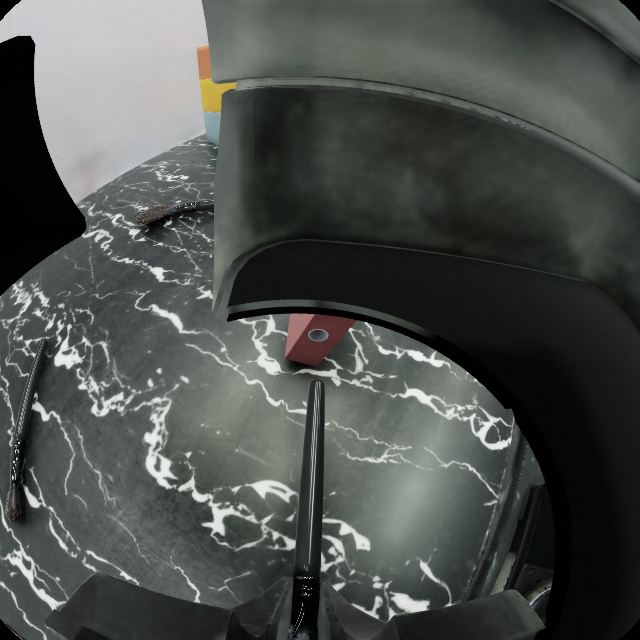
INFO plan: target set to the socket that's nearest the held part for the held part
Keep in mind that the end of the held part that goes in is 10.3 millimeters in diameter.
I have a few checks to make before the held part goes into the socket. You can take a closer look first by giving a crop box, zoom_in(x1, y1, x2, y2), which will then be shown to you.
zoom_in(260, 300, 400, 440)
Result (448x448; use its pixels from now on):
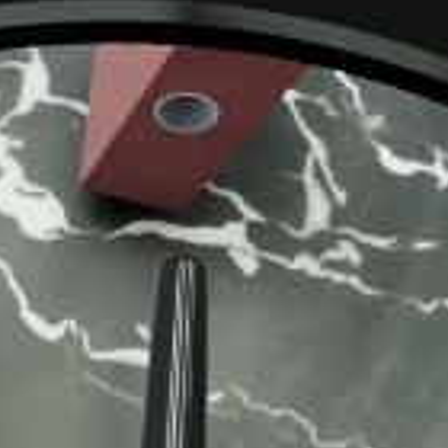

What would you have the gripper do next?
Shift the held part 0.6 mm left and 5.0 mm closer to the camera. Then slide it straight in.

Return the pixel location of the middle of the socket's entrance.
[186, 113]

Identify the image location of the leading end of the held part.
[183, 255]

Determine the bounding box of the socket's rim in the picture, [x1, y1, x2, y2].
[157, 95, 215, 129]

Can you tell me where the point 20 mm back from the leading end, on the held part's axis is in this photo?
[178, 358]

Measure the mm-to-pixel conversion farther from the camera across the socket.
3.1

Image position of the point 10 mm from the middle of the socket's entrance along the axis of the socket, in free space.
[184, 156]

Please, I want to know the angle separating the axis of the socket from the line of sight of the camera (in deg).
53

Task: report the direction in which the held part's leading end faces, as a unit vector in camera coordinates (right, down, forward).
[0.04, -0.77, 0.63]

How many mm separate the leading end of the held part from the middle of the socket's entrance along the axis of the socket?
28.0 mm

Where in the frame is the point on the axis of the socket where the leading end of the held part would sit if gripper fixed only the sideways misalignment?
[180, 241]

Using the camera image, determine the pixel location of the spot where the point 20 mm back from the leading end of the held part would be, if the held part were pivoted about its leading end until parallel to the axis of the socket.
[179, 358]

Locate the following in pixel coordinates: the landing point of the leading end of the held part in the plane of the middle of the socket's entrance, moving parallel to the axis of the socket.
[188, 128]
